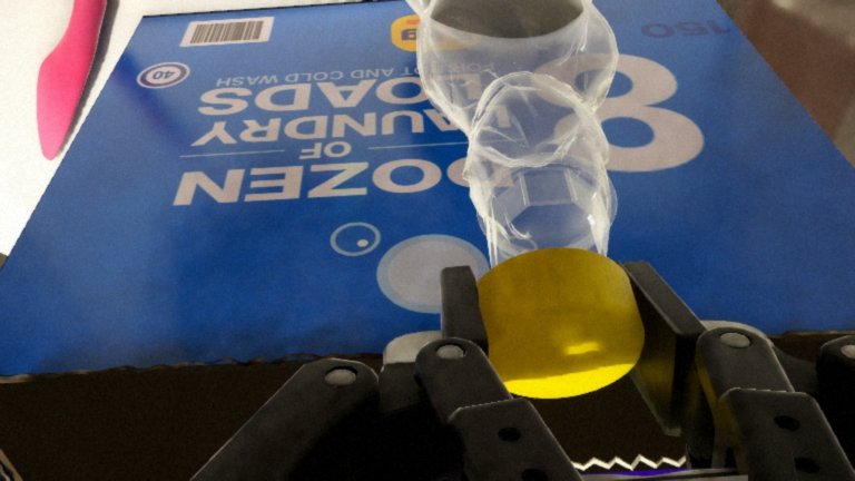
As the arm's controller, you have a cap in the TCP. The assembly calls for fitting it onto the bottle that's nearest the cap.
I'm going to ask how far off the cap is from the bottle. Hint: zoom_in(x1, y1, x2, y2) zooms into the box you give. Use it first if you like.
zoom_in(410, 140, 710, 440)
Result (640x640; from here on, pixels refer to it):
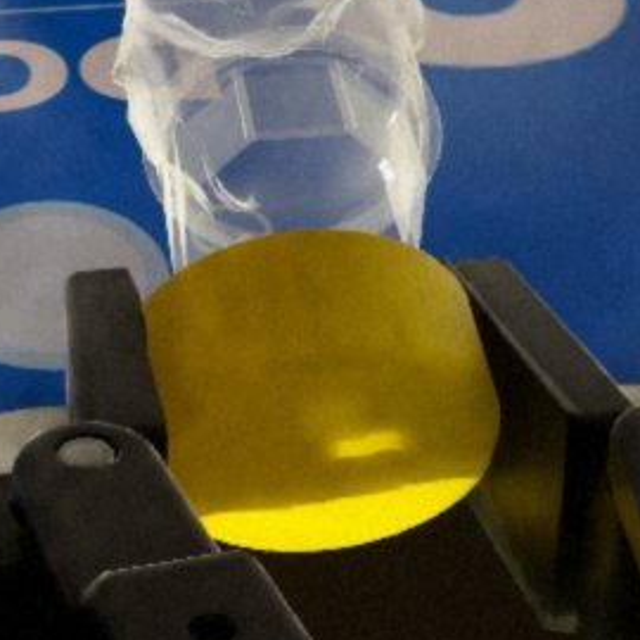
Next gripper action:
Swing the cap's tail end 7 degrees toward the camera, pivoting on its leading end. Shift the cap 2.7 mm right and 3.8 mm away from the camera. Then slide it straight on.
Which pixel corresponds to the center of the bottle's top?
(297, 226)
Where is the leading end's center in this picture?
(296, 338)
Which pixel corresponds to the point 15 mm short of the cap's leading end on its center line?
(322, 462)
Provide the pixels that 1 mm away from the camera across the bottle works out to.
6.5
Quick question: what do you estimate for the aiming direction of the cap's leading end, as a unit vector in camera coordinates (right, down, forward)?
[-0.06, -0.74, 0.67]
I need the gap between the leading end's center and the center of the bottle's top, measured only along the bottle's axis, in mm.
20.6 mm
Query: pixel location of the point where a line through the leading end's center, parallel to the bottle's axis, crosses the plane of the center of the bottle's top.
(269, 207)
